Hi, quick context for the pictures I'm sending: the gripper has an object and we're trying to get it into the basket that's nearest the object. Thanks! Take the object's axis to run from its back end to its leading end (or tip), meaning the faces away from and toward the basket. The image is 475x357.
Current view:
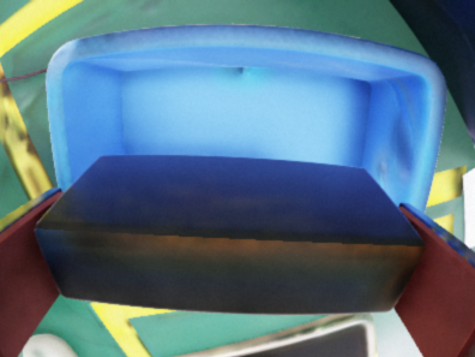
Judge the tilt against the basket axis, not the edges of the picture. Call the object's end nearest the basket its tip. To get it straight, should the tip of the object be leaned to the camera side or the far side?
Lean it 9° to the far side.

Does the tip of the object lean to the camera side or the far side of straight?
It leans to the camera side, by 9°.

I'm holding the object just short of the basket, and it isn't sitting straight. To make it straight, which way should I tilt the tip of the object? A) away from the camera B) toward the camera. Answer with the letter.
A

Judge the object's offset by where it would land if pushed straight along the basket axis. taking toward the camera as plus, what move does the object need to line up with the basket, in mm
+4 mm

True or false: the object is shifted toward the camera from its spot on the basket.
False

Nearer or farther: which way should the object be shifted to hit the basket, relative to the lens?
Nearer

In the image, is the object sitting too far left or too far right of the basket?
Left
